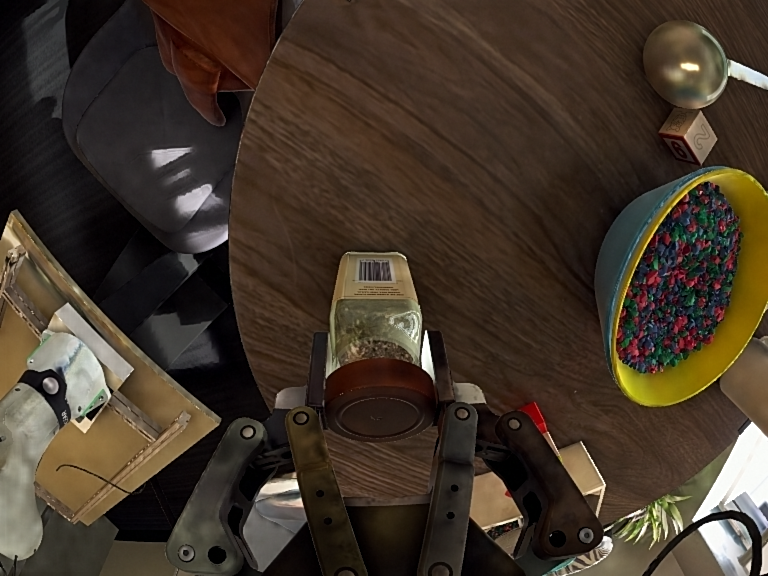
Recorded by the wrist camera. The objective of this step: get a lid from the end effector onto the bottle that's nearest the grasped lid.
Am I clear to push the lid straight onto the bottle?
Not yet. Swing the lid's rear end 17° toward the camera, pivoting on its leading end. Then push it straight on.
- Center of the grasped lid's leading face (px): (378, 392)
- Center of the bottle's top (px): (376, 374)
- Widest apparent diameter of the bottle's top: 90 px
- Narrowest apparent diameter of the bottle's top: 71 px
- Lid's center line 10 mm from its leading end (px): (379, 413)
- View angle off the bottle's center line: 37°
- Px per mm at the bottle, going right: 2.3
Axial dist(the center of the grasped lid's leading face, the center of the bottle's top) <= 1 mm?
No
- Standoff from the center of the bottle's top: 12.1 mm
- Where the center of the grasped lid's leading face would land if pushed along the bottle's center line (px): (377, 374)
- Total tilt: 17°
